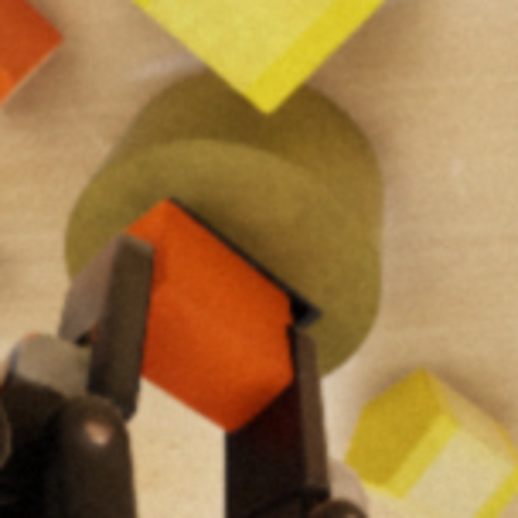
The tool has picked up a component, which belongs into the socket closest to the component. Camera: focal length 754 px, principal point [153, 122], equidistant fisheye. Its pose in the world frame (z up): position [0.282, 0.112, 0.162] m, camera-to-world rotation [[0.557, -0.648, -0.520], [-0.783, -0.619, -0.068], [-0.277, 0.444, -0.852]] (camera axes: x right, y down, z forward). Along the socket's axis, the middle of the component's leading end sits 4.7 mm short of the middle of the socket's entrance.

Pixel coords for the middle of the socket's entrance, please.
[216, 285]

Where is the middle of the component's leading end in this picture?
[198, 271]

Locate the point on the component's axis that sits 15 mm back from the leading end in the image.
[197, 322]

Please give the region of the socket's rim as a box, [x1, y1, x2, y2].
[121, 204, 313, 356]

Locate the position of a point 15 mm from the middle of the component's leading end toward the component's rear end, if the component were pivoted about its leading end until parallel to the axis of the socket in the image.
[180, 317]

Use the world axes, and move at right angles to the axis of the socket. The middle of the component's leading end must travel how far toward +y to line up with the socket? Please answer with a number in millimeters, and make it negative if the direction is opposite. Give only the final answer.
-7

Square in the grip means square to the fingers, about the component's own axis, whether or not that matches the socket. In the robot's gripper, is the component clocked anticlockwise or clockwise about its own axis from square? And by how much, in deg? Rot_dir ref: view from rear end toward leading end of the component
9° clockwise

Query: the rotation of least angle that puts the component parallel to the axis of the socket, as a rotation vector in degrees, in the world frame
[-12, -5, 0]

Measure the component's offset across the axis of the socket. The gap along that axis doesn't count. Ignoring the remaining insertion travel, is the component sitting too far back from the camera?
No.

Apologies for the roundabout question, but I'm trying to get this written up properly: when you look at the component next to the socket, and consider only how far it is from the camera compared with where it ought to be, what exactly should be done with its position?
Move it farther from the camera

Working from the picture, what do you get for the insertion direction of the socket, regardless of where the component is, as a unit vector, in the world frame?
[0.00, 0.00, -1.00]

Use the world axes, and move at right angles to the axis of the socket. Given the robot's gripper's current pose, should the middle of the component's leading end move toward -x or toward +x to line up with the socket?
-x

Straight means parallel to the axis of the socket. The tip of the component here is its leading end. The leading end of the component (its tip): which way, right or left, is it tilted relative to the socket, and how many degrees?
Left, 13°

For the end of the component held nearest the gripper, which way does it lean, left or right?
right

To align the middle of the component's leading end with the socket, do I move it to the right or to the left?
Right

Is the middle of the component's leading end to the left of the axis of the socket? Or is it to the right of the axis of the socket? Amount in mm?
5 mm left

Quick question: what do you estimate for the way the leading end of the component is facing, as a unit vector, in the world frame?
[-0.09, 0.21, -0.97]

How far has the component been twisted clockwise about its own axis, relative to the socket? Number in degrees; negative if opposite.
+9

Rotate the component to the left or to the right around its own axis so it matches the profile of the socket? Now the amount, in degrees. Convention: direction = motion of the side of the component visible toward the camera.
9° left
